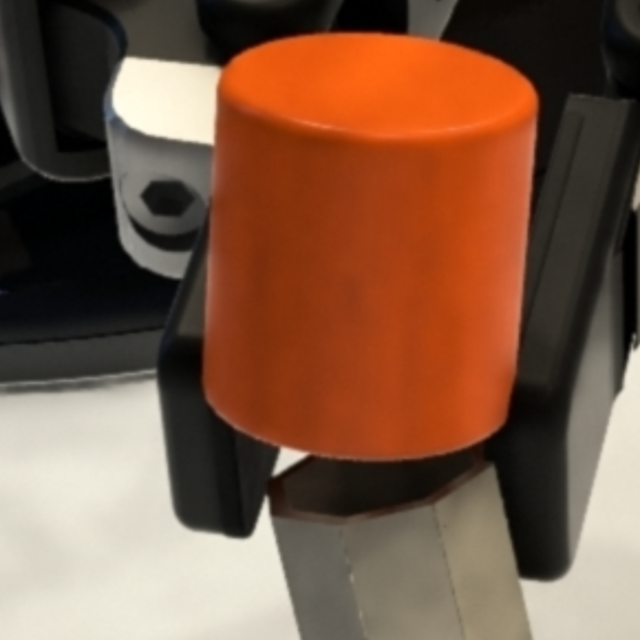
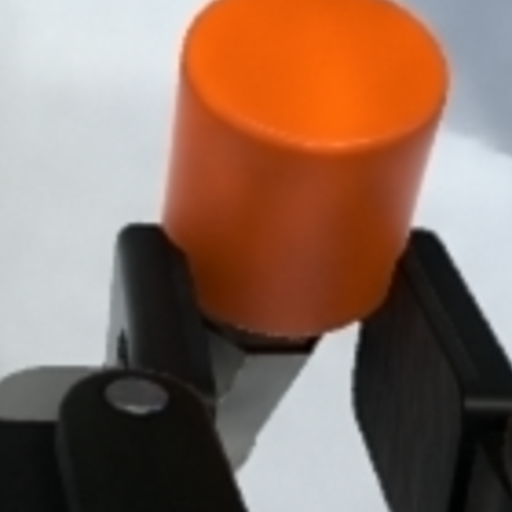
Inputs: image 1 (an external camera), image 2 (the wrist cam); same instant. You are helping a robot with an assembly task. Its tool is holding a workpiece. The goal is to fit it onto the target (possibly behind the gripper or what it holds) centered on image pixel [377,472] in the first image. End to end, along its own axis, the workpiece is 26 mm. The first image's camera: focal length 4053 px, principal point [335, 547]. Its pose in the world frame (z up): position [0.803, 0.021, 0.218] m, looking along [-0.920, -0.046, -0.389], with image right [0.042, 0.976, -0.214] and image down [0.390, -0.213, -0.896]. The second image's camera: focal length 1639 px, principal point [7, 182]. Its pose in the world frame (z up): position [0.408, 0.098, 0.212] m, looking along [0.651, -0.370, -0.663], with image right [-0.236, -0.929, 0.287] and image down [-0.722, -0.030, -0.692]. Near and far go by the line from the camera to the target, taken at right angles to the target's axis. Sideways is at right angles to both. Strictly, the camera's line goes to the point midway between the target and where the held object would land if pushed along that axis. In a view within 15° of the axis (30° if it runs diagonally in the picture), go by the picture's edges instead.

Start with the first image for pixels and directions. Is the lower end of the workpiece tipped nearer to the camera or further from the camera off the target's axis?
Further
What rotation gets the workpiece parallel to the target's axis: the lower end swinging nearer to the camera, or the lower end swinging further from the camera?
Nearer
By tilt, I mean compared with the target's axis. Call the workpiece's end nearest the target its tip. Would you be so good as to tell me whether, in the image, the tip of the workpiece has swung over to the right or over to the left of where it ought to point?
It has swung 16° over to the left.
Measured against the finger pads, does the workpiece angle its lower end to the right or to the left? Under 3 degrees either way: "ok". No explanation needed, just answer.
ok
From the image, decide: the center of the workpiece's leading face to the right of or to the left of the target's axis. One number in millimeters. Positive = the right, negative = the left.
0
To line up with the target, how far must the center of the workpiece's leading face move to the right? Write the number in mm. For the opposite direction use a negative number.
0
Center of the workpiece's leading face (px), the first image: [357, 401]
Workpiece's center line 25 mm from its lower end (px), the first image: [377, 98]
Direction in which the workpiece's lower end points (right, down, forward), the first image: [-0.06, 0.90, 0.43]
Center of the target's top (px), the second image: [251, 287]
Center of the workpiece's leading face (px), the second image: [277, 250]
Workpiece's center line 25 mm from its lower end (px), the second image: [313, 65]
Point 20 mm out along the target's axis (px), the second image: [331, 153]
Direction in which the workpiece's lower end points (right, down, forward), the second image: [-0.02, 0.71, 0.71]
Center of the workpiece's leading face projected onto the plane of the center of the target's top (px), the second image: [254, 288]
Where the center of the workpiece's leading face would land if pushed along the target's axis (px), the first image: [373, 472]
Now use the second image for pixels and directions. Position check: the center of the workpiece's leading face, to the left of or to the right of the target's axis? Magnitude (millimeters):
0 mm
